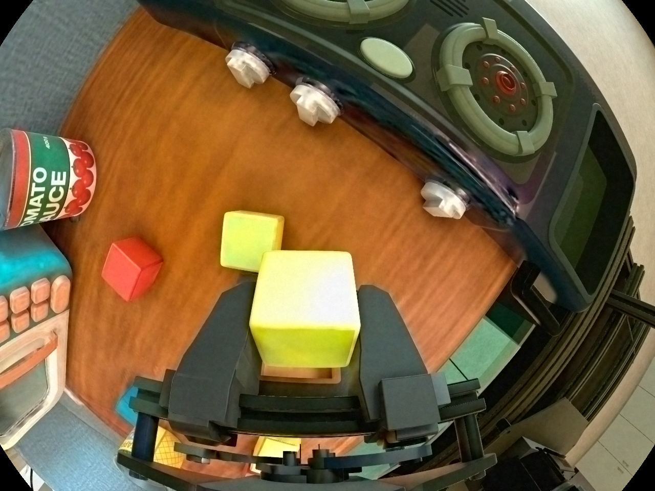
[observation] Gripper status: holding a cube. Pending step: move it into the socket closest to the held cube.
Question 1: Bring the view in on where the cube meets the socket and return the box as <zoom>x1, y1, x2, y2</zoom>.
<zoom>180, 230, 380, 430</zoom>
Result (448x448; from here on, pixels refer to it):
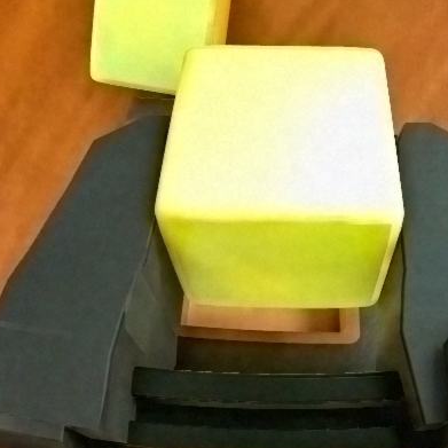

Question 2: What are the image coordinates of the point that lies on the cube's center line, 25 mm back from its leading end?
(279, 139)

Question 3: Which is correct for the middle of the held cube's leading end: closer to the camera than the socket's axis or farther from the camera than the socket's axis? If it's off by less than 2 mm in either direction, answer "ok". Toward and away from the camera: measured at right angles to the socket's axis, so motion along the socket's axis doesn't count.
closer

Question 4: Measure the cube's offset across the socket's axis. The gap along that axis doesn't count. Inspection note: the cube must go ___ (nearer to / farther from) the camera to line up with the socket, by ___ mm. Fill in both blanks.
Farther from, 6 mm

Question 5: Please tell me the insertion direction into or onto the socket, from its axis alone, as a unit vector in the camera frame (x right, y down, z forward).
[-0.04, 0.80, 0.59]

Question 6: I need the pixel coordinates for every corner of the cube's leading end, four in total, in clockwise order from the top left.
(204, 158), (365, 160), (377, 310), (187, 307)

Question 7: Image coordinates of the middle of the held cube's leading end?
(283, 230)

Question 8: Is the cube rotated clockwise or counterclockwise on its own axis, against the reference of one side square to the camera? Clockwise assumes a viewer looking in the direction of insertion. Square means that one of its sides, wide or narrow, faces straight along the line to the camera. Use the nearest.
clockwise

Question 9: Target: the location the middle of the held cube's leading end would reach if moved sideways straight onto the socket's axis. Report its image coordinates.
(256, 202)

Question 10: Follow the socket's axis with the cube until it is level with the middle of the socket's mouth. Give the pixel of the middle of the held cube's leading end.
(284, 282)

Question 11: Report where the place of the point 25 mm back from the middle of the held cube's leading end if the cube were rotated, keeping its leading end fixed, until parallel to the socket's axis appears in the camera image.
(281, 126)

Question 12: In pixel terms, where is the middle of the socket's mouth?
(260, 256)

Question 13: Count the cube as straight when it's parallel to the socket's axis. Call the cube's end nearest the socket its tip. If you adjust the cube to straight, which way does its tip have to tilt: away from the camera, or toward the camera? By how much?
Toward the camera, 5 degrees

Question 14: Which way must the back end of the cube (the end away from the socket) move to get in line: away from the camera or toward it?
Away from the camera

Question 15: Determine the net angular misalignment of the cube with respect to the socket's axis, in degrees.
5 degrees
